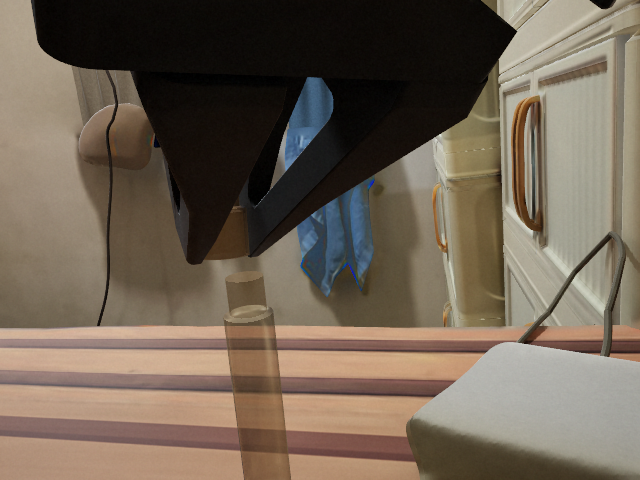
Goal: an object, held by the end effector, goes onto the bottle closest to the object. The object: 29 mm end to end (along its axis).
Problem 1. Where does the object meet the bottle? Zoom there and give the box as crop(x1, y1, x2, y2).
crop(160, 170, 300, 310)
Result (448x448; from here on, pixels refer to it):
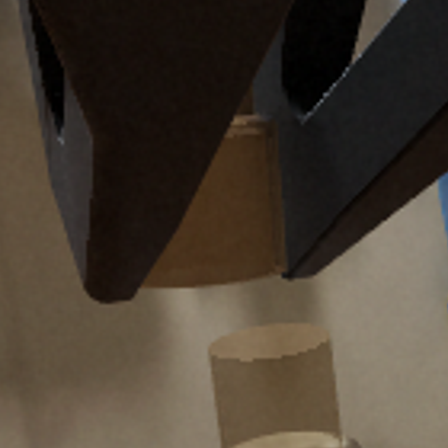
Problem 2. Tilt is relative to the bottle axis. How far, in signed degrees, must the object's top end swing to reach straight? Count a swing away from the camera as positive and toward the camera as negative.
-6°
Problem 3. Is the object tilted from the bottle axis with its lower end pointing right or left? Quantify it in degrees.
Left, 3°
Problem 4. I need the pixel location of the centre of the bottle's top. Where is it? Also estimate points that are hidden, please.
(269, 341)
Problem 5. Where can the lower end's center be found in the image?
(204, 275)
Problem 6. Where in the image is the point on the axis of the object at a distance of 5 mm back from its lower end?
(200, 217)
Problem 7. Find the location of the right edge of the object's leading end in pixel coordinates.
(287, 269)
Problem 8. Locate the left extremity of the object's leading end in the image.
(121, 282)
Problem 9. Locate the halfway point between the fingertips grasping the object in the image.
(184, 237)
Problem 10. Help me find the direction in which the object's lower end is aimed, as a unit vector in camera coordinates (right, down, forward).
[0.06, 0.99, 0.12]
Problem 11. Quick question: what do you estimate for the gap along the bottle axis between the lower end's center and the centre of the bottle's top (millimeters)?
6.4 mm
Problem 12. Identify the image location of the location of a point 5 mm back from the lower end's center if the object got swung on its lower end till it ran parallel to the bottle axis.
(197, 218)
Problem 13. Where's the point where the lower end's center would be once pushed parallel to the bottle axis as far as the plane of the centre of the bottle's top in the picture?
(214, 347)
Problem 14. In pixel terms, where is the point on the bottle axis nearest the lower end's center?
(260, 269)
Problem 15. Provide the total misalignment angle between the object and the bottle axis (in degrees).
6°
